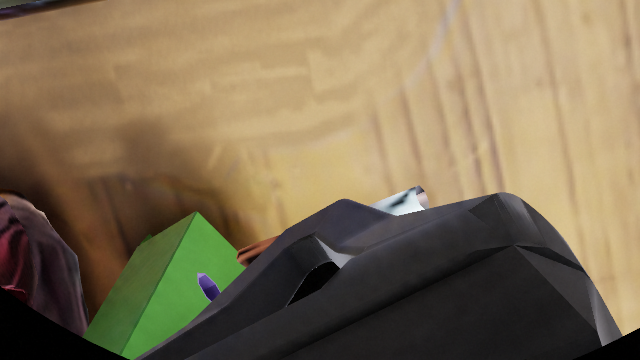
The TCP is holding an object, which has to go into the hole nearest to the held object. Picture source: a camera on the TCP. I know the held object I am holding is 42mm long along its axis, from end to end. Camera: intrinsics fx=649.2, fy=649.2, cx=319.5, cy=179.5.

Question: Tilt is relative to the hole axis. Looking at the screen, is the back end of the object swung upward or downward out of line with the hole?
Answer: downward
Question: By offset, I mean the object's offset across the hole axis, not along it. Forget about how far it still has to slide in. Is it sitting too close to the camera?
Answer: Yes
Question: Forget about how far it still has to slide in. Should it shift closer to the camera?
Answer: No
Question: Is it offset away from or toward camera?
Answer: Toward
